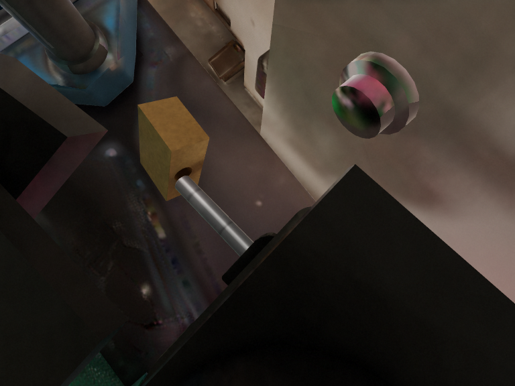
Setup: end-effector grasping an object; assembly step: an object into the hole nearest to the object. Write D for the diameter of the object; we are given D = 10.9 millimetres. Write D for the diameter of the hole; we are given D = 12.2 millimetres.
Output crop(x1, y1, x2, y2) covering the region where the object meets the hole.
crop(130, 130, 230, 230)
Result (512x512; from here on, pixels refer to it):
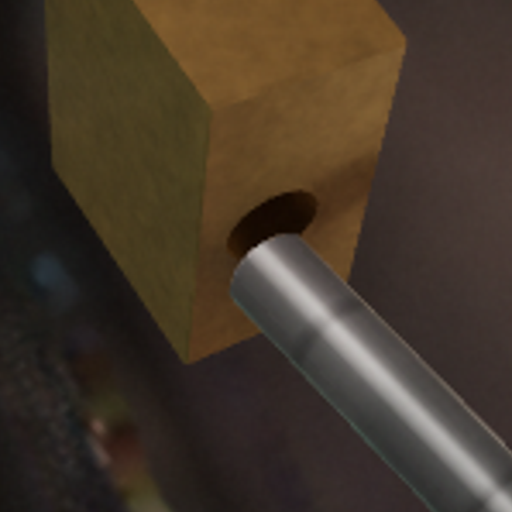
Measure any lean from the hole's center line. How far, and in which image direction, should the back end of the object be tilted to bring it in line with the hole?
8° to the left
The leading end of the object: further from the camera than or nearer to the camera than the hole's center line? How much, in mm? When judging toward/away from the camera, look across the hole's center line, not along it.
Further, 1.7 mm
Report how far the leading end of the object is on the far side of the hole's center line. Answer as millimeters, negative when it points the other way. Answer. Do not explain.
1.7
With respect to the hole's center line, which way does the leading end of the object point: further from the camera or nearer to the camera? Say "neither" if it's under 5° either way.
neither
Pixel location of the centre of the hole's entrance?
(273, 225)
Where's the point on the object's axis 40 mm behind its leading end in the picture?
(488, 497)
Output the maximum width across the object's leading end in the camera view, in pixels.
93 px
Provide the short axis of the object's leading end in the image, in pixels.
42 px
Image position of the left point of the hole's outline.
(228, 254)
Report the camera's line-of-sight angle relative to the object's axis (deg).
63°
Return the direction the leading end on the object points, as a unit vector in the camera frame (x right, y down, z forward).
[-0.70, -0.67, 0.24]
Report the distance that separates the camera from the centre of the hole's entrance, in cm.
17.5 cm
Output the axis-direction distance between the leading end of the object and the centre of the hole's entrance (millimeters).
2.7 mm
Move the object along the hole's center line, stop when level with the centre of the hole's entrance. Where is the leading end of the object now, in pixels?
(251, 247)
